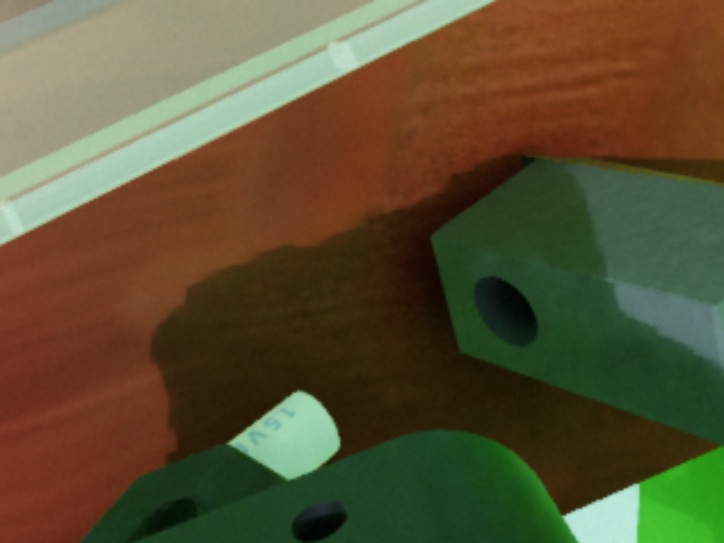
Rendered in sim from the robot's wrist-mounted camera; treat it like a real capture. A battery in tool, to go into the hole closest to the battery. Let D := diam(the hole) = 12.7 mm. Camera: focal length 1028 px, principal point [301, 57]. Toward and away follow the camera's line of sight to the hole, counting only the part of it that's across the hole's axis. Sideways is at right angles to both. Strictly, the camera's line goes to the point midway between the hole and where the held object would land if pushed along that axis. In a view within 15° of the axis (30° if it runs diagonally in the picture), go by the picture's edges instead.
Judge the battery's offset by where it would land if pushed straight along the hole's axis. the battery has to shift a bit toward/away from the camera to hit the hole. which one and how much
toward, 5.7 mm

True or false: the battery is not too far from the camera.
False

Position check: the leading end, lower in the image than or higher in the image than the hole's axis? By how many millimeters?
5.0 mm higher

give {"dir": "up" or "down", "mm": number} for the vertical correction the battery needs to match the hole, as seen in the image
{"dir": "down", "mm": 5.0}
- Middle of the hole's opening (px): [504, 311]
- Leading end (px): [317, 420]
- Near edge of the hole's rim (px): [524, 296]
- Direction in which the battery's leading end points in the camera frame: [0.73, -0.37, 0.58]
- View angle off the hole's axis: 53 degrees

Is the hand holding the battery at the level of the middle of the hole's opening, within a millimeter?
No
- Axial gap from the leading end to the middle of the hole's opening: 35.3 mm
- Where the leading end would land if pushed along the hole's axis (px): [469, 299]
